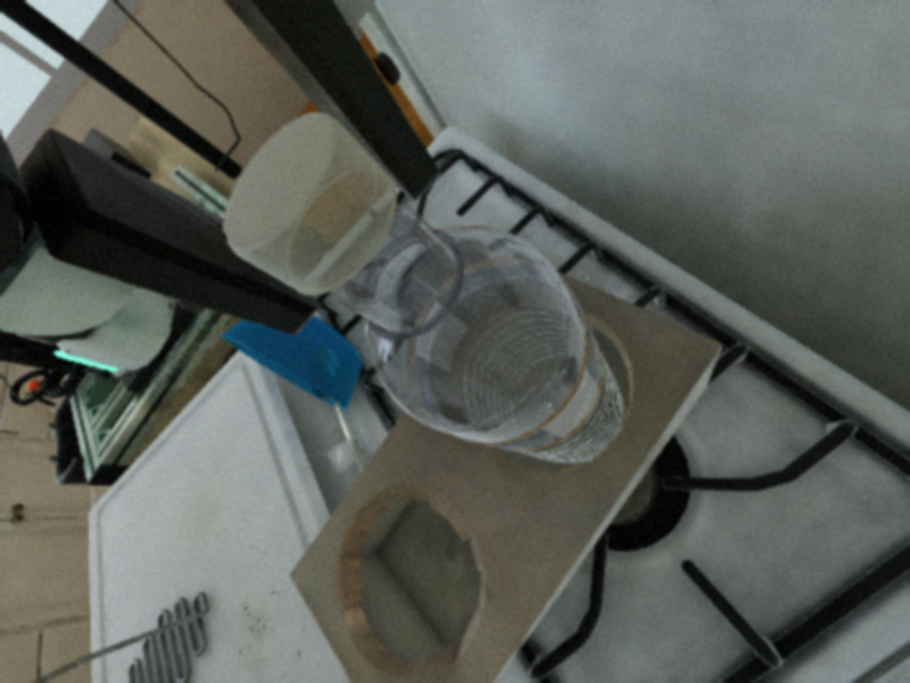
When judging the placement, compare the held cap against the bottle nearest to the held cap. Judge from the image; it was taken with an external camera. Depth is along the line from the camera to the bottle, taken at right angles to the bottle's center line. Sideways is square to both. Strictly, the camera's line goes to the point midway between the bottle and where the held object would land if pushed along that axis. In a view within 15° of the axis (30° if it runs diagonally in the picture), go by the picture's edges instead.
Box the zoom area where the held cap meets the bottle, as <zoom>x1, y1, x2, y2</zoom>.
<zoom>200, 100, 470, 370</zoom>
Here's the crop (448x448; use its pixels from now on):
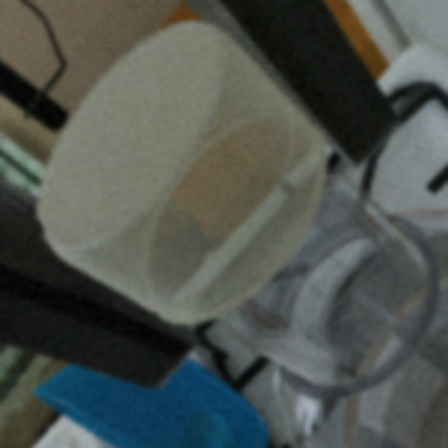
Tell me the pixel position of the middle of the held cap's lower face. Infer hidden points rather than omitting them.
x=227, y=212
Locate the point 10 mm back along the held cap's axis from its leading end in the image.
x=152, y=154
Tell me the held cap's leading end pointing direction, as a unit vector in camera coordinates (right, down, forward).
[0.48, 0.34, 0.81]
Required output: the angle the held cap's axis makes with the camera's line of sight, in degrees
59°
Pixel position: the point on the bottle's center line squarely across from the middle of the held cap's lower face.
x=232, y=211
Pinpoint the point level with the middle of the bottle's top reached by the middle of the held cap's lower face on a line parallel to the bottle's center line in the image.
x=293, y=264
